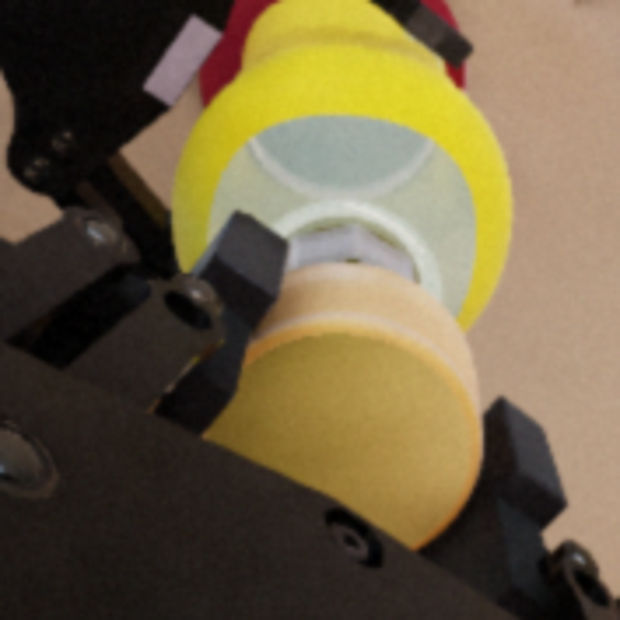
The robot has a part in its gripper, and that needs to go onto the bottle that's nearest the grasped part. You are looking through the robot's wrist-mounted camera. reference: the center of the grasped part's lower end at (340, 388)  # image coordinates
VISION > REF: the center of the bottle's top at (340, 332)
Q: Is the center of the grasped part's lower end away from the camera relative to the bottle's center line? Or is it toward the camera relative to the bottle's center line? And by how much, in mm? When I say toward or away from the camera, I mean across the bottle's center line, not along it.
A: 6 mm toward

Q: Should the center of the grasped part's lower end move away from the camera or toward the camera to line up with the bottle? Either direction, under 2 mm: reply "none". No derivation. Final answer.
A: Away

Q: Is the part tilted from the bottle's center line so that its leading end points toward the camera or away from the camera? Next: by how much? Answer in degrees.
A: 0.7 degrees toward
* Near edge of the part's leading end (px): (342, 260)
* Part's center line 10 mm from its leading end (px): (339, 427)
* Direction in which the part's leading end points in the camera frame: [0.09, -0.40, 0.91]
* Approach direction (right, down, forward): [0.09, -0.39, 0.92]
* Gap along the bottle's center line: 33 mm
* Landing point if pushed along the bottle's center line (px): (341, 293)
